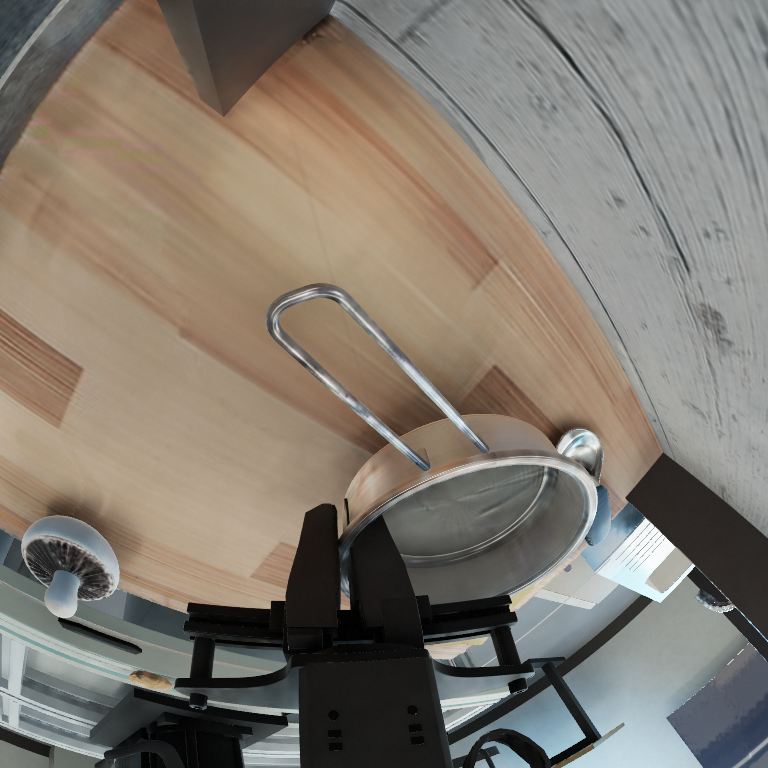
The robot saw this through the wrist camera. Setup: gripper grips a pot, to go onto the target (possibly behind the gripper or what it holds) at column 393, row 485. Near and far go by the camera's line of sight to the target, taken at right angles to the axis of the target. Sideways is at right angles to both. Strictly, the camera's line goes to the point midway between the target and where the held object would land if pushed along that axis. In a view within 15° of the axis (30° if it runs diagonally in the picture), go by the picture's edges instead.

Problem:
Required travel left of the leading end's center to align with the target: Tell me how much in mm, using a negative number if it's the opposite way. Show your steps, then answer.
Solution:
Leading end at (453, 498), target at (393, 485)
Gap along the axis ≈ 22.3 mm
Pushed straight on, it lands at (431, 466)
Its miss has a component of 43.1 px right
Scale that way ≈ 2.29 px/mm
Offset = 43.1 / 2.29 = 18.8 mm
So: 18.8
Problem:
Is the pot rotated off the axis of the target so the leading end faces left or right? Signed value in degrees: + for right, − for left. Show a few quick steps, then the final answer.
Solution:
Leading end at (453, 498)
30 mm back along its center line: (474, 560)
If it were straight, that would be at (489, 552)
The difference has a component of 16.3 px left
At about 2.88 px/mm, that's 16.3 / 2.88 = 5.7 mm
Its rear end leans asin(5.7 / 30) = 11° that way, so its leading end points right
So: 11
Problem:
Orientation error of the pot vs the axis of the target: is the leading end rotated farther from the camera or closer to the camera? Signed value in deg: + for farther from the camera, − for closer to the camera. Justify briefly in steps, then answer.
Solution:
If it were straight, the pot would be seen about 50° from end-on
It's seen about 52° from end-on
Its rear end leans 52 - 50 = 2° farther from the camera, so its leading end points closer to the camera
So: -2
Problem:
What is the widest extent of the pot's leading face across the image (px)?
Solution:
214 px
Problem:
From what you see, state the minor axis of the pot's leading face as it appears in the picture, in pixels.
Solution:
135 px
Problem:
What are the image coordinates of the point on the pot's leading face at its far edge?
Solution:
(477, 546)
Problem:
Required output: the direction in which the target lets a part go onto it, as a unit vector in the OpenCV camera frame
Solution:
[-0.30, -0.42, 0.86]
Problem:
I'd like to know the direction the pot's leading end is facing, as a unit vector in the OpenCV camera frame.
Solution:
[-0.14, -0.53, 0.84]
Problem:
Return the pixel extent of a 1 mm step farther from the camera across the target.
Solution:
1.6
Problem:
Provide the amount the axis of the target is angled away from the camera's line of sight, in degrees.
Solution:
45°
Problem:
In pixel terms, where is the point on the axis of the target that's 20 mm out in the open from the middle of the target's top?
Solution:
(409, 516)
